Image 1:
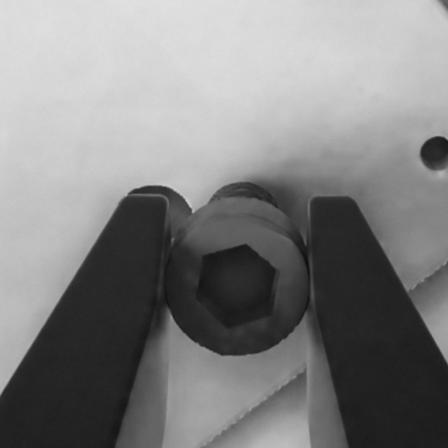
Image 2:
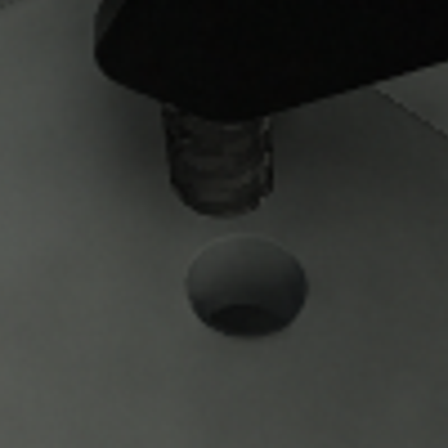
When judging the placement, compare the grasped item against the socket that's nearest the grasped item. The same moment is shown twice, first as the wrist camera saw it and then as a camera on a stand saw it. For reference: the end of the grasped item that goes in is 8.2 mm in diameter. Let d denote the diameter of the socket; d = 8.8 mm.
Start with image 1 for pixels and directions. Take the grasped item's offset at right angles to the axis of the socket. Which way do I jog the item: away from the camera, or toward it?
away

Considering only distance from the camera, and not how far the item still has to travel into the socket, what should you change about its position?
Move it farther from the camera

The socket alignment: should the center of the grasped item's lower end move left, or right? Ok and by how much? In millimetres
Left, 9.2 mm

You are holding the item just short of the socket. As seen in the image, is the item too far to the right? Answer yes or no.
Yes

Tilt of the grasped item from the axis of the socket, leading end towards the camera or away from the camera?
Away

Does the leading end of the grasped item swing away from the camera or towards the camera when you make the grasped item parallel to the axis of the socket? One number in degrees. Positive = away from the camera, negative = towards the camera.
-4
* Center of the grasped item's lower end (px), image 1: (242, 218)
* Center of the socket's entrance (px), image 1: (154, 225)
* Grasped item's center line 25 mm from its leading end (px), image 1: (237, 277)
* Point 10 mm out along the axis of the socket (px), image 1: (144, 252)
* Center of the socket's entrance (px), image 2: (246, 283)
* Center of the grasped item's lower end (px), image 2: (222, 180)
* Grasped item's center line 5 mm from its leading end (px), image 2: (218, 137)
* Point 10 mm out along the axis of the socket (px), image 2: (249, 196)
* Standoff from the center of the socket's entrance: 0.5 mm
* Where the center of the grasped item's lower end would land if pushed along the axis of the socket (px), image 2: (222, 184)
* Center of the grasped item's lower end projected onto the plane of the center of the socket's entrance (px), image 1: (242, 217)

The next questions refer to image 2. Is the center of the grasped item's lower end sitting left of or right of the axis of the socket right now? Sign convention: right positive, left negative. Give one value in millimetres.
-2.1
